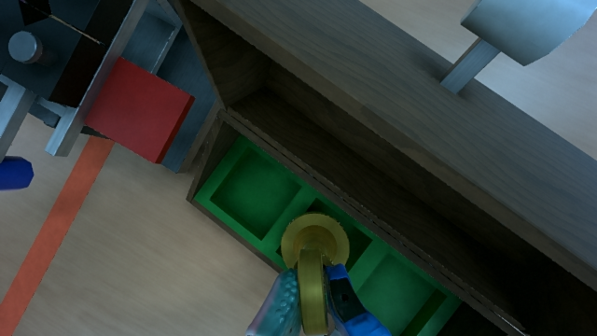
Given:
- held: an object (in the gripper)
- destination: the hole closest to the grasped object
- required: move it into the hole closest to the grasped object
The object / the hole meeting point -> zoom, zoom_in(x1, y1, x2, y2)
zoom_in(180, 96, 420, 336)
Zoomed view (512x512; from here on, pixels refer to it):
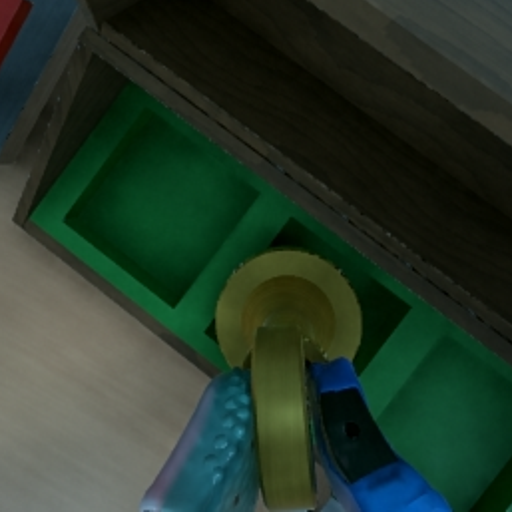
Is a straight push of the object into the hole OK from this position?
No. Move the object 0.0051 m right and 0.0021 m away from the camera. Then push it straight in.
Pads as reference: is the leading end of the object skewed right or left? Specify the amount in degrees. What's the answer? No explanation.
0°
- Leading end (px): [288, 316]
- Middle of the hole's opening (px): [306, 320]
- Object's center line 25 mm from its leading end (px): [287, 345]
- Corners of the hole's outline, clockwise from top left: [291, 214], [413, 307], [321, 426], [202, 332]
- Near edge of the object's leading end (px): [285, 245]
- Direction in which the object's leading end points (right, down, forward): [0.08, 0.04, 1.00]
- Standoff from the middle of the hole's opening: 0.0037 m
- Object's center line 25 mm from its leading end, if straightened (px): [287, 347]
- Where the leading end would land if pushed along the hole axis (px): [288, 313]
